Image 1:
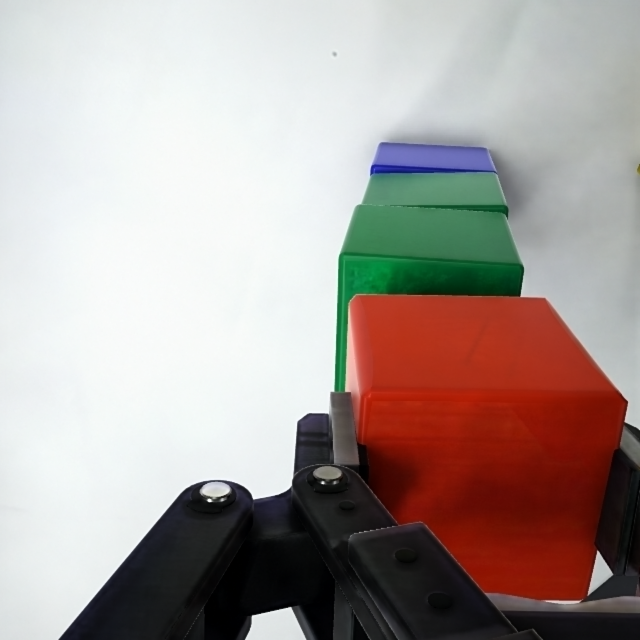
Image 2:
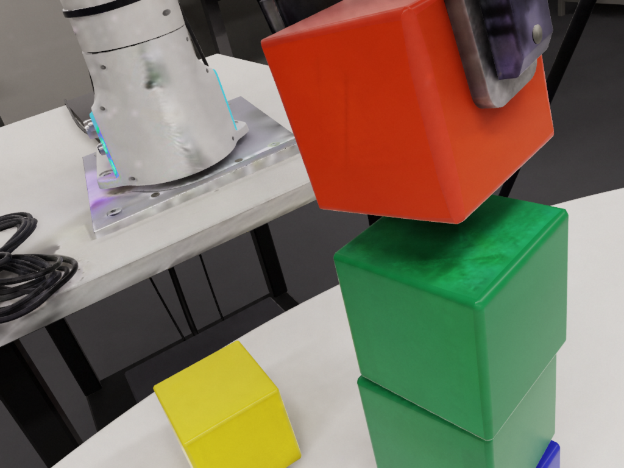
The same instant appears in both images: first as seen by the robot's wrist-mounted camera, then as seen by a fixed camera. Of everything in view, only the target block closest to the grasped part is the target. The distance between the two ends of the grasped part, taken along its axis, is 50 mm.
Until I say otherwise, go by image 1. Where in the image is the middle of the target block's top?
x=423, y=343

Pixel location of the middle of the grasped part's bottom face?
x=441, y=383

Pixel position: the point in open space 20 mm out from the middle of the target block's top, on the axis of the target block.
x=423, y=378

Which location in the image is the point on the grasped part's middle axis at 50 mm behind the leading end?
x=482, y=503

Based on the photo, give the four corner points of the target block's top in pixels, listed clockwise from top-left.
x=338, y=253, x=526, y=265, x=502, y=427, x=333, y=412

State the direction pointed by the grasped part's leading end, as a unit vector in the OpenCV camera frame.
[-0.01, -0.39, 0.92]

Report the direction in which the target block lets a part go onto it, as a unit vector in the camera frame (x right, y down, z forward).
[0.13, -0.41, 0.90]

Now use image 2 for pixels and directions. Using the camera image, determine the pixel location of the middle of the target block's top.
x=447, y=231

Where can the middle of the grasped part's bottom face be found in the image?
x=433, y=174

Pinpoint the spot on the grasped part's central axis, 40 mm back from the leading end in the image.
x=396, y=34

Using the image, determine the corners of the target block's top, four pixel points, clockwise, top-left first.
x=329, y=254, x=426, y=179, x=570, y=207, x=478, y=306

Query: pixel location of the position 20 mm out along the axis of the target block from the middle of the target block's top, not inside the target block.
x=440, y=169

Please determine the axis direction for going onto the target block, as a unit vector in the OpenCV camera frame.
[0.21, 0.84, 0.50]

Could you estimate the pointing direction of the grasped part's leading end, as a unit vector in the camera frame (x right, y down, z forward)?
[0.33, 0.85, 0.42]

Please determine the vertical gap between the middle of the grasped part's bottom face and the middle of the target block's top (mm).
16.1 mm

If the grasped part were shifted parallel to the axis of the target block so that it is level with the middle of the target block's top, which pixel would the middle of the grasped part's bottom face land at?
x=439, y=222

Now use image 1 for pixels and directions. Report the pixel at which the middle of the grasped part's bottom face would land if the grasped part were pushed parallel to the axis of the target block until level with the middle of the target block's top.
x=440, y=354

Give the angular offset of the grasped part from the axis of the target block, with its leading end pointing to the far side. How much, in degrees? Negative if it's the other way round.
1

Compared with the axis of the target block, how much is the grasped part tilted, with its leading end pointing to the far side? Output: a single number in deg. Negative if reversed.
1

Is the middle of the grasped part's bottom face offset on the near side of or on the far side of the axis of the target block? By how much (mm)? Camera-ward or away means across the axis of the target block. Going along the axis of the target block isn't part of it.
Far side, 3.5 mm

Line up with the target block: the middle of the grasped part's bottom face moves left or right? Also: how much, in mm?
Left, 4.5 mm

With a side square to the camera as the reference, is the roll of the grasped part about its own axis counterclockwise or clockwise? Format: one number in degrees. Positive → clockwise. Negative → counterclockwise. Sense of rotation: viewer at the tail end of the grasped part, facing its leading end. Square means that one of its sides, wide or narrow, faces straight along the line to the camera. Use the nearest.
22

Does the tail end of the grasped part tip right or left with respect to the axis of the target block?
Right

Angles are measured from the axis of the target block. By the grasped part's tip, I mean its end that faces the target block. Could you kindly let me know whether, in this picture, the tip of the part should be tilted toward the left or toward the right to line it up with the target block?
The tip should be tilted toward the right.

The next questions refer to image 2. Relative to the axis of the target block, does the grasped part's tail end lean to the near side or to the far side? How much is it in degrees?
Far side, 3 degrees

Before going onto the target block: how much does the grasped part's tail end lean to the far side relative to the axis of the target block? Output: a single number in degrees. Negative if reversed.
3

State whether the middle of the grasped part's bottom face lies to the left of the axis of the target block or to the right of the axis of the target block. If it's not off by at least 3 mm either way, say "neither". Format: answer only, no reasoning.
neither

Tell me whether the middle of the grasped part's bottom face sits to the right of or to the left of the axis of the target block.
Left
